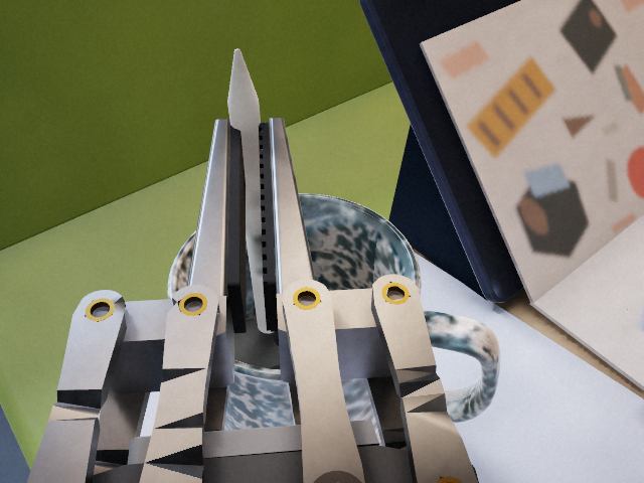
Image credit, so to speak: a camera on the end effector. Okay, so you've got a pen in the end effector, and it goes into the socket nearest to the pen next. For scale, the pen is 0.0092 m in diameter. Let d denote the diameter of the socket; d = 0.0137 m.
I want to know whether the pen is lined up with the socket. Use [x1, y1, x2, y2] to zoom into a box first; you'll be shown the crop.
[210, 250, 350, 390]
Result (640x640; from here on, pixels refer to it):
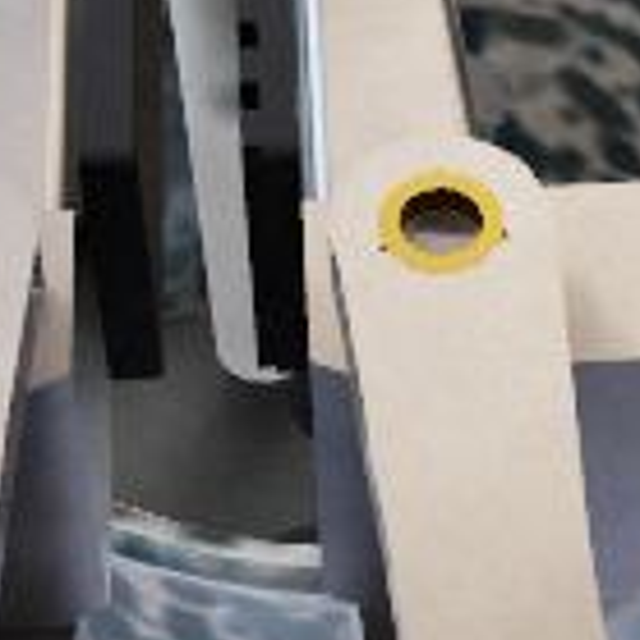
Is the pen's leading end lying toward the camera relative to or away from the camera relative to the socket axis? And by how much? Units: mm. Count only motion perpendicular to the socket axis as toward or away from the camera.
Away, 4 mm
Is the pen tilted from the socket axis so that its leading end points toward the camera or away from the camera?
Away
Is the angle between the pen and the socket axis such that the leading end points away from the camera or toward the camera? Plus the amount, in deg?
Away, 4 degrees
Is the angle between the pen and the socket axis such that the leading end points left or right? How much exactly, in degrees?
0 degrees
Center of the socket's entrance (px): (359, 393)
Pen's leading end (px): (266, 353)
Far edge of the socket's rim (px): (353, 337)
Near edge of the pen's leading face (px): (269, 390)
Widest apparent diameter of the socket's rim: 145 px
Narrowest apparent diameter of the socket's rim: 114 px
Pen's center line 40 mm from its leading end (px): (235, 75)
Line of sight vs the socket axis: 38 degrees
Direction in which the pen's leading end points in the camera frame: [0.00, 0.69, 0.73]
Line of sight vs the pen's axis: 36 degrees
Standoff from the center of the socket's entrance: 2 mm
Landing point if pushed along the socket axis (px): (268, 366)
